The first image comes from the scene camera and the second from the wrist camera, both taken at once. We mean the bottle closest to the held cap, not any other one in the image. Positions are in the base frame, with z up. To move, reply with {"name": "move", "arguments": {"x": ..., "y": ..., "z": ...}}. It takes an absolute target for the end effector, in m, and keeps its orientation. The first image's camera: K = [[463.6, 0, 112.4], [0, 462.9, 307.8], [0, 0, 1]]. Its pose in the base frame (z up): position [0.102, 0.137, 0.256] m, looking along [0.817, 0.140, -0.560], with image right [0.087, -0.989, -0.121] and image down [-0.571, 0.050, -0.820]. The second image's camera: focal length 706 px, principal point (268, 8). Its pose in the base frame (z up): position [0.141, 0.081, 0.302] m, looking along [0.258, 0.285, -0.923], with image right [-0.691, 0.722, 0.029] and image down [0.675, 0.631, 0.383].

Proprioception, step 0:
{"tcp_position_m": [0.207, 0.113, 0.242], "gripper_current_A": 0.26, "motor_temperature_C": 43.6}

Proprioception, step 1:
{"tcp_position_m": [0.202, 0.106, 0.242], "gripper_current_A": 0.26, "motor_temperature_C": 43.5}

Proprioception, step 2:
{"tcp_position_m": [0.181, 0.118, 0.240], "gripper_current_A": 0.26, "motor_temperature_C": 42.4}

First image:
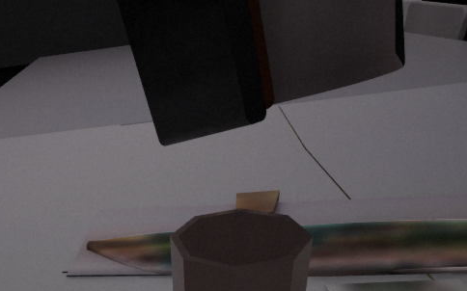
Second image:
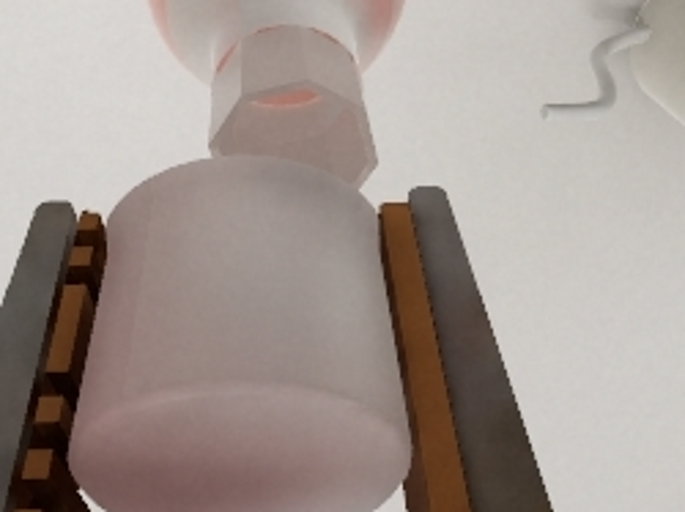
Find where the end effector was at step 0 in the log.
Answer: [0.207, 0.113, 0.242]
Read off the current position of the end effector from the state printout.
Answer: [0.181, 0.118, 0.240]
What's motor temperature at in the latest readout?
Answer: 42.4 C
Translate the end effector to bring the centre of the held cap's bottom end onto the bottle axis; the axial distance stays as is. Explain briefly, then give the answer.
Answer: Now at [0.181, 0.118, 0.240]
Move by [-0.003, 0.006, 0.000]
x: 0.181 - 0.003 = 0.178
y: 0.118 + 0.006 = 0.124
z: 0.240 + 0.000 = 0.240
Final answer: {"name": "move", "arguments": {"x": 0.178, "y": 0.124, "z": 0.240}}
